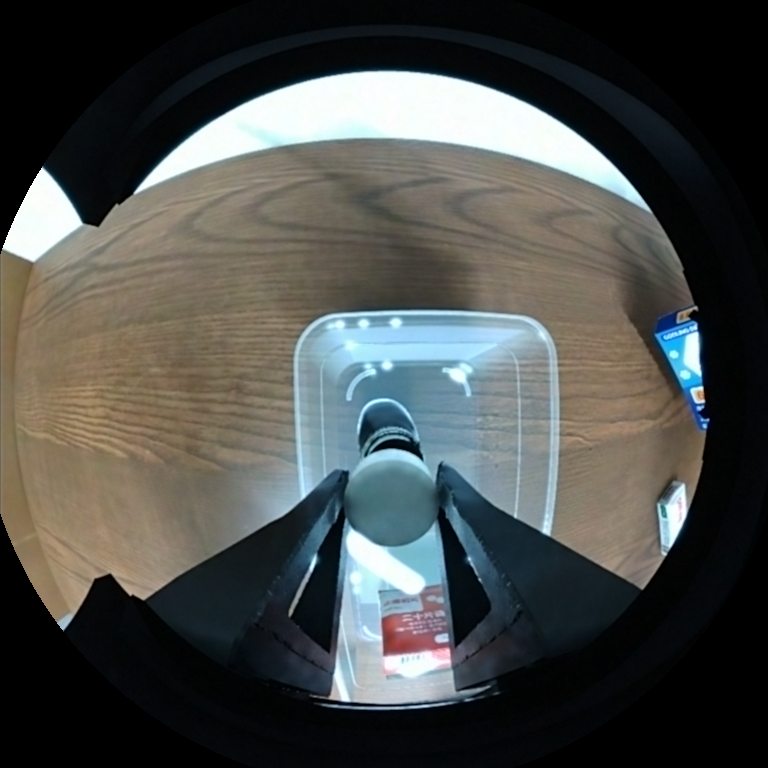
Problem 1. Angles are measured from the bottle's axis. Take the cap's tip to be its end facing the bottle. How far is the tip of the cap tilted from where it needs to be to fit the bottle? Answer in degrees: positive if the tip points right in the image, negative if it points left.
+3.9°

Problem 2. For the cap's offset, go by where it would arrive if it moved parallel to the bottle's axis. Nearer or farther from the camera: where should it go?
nearer

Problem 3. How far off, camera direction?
2.1 mm too far from the camera.

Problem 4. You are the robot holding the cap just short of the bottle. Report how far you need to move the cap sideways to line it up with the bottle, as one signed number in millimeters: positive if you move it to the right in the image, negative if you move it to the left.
+3.9 mm
